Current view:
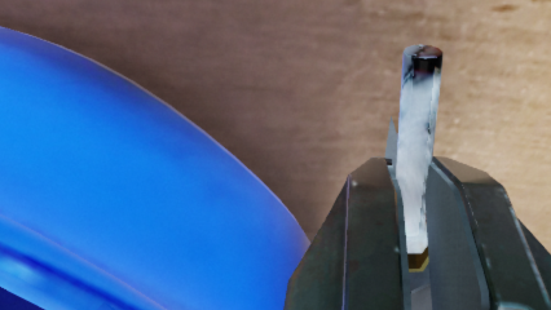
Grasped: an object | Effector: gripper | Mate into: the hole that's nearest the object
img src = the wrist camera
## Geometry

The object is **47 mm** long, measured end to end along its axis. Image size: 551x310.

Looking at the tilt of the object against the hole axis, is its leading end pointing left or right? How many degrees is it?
5° left
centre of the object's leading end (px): [407, 239]
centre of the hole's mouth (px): [401, 248]
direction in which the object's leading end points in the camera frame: [-0.04, 0.85, 0.53]
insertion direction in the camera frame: [0.04, 0.86, 0.51]
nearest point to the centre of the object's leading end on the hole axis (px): [401, 240]
